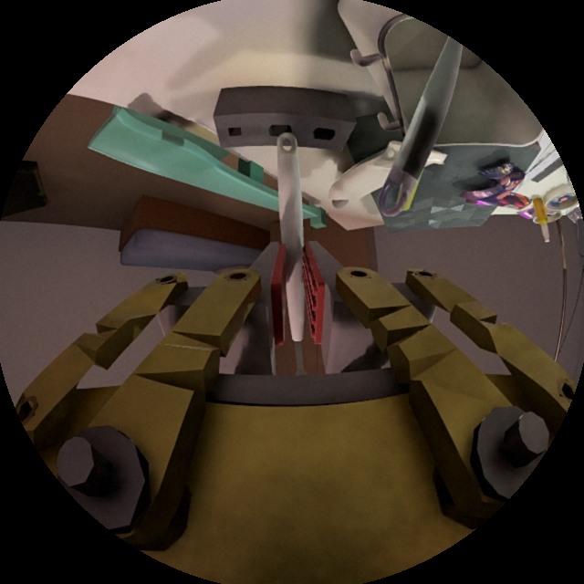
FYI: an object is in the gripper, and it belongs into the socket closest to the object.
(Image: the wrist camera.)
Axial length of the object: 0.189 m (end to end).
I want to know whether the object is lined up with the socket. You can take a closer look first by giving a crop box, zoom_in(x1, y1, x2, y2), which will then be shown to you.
zoom_in(260, 90, 360, 190)
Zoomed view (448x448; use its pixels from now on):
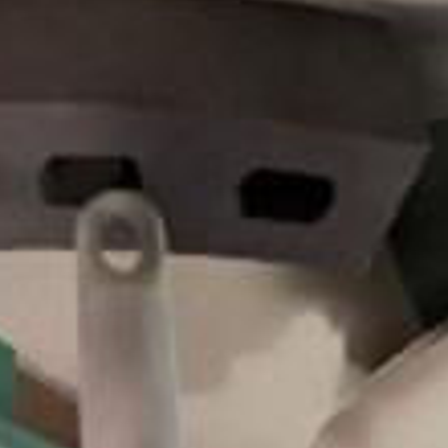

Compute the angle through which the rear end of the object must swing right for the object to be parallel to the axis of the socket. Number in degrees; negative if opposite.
-0.9
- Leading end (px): (117, 197)
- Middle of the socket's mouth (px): (89, 182)
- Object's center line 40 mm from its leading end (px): (129, 395)
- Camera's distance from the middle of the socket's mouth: 16.3 cm
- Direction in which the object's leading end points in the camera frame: [-0.05, -1.00, 0.02]
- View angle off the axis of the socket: 43.8°
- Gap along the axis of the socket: 4 mm
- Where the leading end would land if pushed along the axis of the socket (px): (116, 179)
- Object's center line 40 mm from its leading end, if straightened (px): (125, 394)
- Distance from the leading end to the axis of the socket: 4 mm
